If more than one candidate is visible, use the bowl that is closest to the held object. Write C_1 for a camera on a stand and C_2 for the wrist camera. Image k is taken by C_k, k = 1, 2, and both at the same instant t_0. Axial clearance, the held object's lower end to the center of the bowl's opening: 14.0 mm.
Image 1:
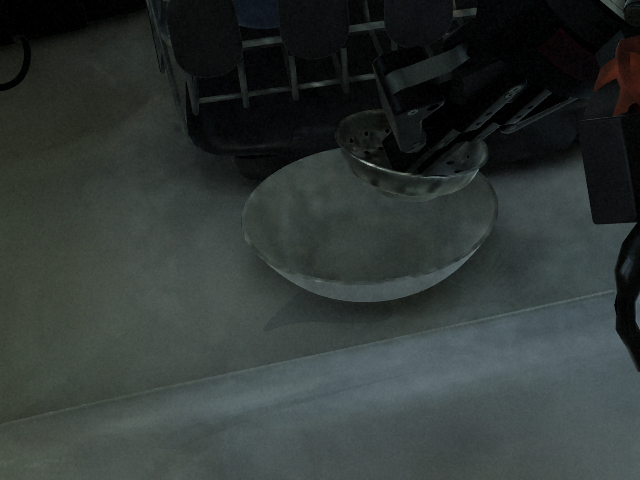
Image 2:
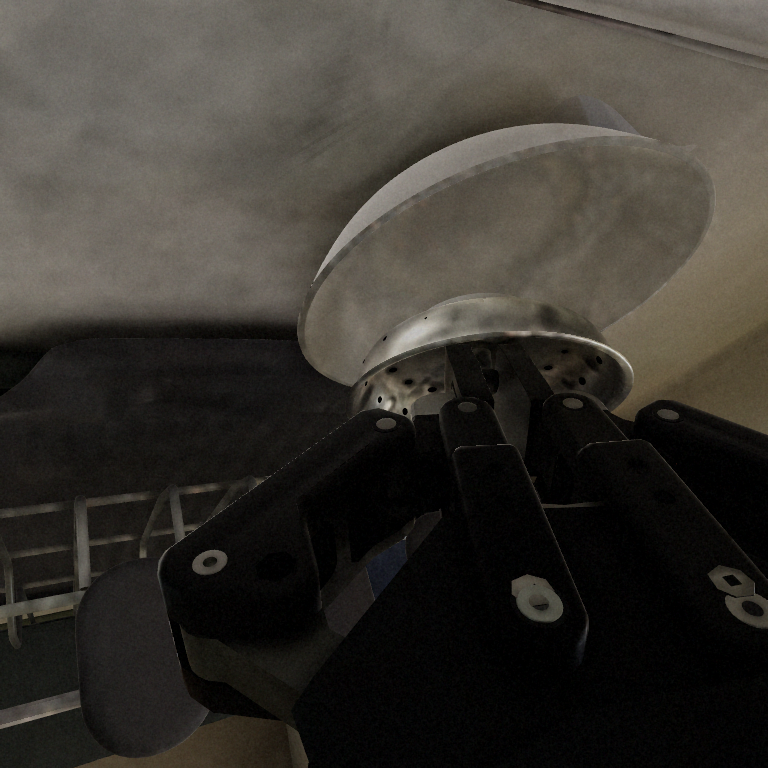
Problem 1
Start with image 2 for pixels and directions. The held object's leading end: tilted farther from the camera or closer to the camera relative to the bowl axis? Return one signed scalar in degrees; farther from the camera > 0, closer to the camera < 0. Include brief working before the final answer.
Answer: If it were straight, the held object would be seen about 65° from end-on
It's seen about 59° from end-on
Its tail end leans 65 - 59 = 6° closer to the camera, so its leading end points farther from the camera
Final answer: 6

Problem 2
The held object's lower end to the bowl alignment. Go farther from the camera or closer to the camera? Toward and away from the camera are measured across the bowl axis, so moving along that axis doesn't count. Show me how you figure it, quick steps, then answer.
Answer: Image 2: leading end at (474, 329), bowl at (499, 301)
Image 1: leading end at (404, 184), bowl at (369, 207)
Let g be the gap along the axis, d the offset away from image 2's camera, and s the offset to the right in image 2
s ≈ -10.4 mm
In image 2 it looks 5.1 mm out along the axis: 0.9 g + 0.44 d + 0.01 s = 5.1
In image 1 it looks 19.5 mm across the axis (right is positive): -0.78 d - 0.63 s = 19.5
Solving: g = 13.9 mm, d = -16.6 mm
Final answer: Farther

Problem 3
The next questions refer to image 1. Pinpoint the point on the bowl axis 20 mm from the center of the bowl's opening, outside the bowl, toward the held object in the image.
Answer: (366, 175)

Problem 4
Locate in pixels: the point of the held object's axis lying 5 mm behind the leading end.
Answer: (406, 176)

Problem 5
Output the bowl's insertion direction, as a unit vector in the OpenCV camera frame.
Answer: [0.10, 0.82, 0.56]

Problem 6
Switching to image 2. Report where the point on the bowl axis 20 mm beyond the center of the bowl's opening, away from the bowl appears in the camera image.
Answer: (519, 352)

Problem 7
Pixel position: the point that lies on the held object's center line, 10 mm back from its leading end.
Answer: (478, 358)

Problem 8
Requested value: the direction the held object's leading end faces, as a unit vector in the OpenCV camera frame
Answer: [-0.04, -0.90, 0.44]

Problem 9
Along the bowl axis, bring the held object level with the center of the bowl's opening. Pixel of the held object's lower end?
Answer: (460, 290)

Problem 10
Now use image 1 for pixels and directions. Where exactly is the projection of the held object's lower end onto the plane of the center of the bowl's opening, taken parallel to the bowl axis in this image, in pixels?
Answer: (406, 206)

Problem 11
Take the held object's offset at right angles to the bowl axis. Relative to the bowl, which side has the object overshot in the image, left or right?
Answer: Right
